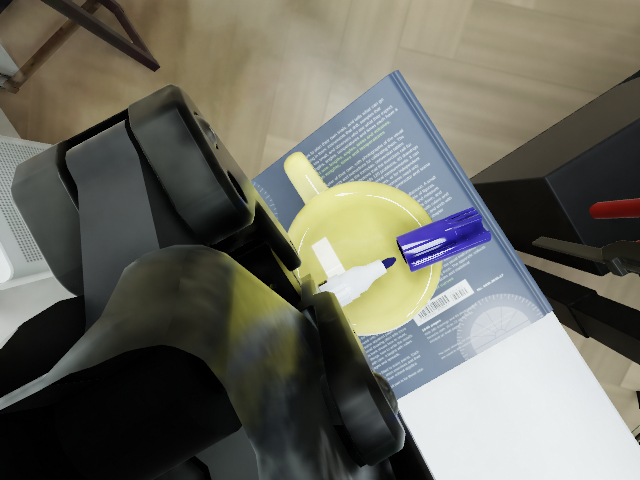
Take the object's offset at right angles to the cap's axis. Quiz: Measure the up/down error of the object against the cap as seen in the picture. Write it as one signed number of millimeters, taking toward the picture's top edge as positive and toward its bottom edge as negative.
-2.0 mm

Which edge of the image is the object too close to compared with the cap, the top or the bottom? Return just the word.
bottom

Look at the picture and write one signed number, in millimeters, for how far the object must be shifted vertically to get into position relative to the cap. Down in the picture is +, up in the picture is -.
-2.0 mm

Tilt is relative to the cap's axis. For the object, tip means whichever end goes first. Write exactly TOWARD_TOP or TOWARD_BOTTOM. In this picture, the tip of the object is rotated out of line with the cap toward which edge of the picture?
TOWARD_TOP

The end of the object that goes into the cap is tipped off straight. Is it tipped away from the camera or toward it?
away

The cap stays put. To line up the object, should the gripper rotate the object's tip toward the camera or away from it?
Rotate the tip 9.3° toward the camera.

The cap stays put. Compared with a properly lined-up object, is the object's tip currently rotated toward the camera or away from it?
The tip is rotated 9.3° away from the camera.
